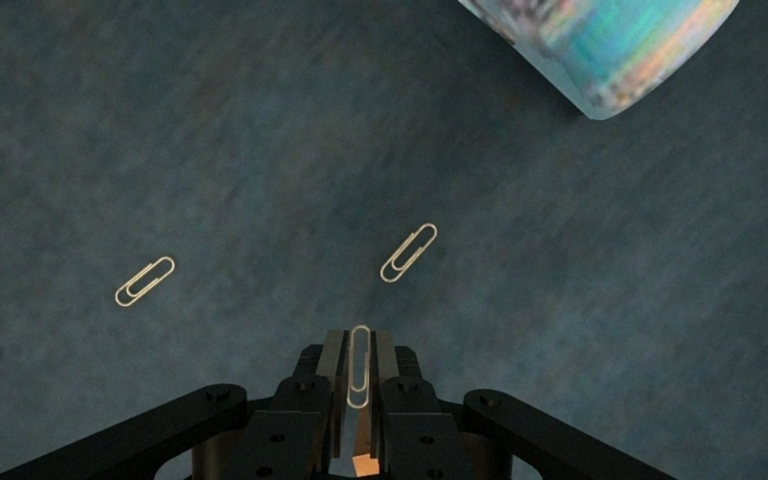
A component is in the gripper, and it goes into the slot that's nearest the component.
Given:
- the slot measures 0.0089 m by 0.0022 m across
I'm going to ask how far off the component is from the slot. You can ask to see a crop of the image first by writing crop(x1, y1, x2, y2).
crop(210, 280, 410, 480)
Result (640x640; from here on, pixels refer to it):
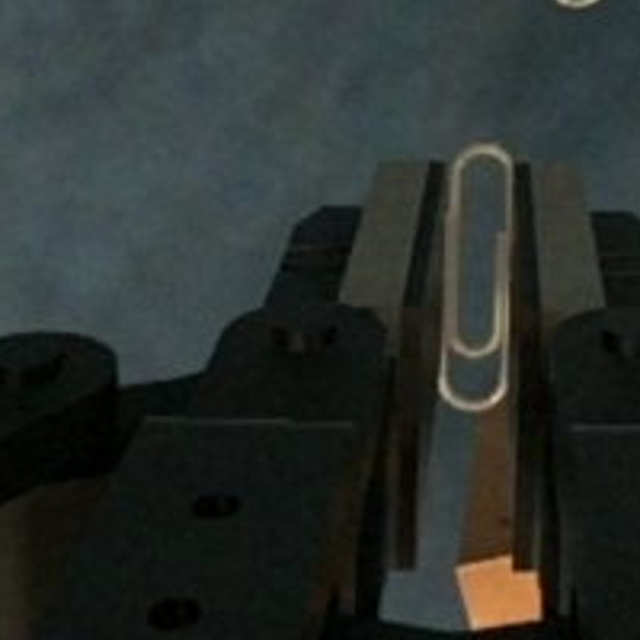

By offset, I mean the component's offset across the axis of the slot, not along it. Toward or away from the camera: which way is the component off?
Toward the camera

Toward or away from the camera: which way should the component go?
Away from the camera
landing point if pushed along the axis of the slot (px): (510, 549)
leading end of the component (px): (472, 410)
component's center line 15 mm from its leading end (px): (476, 273)

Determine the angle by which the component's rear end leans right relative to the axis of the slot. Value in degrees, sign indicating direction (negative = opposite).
15.6
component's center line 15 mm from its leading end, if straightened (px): (435, 277)
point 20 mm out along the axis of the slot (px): (485, 348)
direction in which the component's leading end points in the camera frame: [-0.04, 0.98, 0.17]
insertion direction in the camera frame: [0.24, 0.96, 0.16]
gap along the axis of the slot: 16.1 mm

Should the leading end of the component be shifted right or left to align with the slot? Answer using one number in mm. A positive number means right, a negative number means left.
2.9

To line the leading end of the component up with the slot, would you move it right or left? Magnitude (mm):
2.9 mm right
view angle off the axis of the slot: 59.1°
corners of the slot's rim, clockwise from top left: (491, 519), (570, 502), (570, 514), (490, 531)
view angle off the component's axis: 61.0°
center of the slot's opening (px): (530, 517)

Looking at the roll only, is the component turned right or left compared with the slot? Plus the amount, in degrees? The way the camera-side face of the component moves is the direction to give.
3.4° right
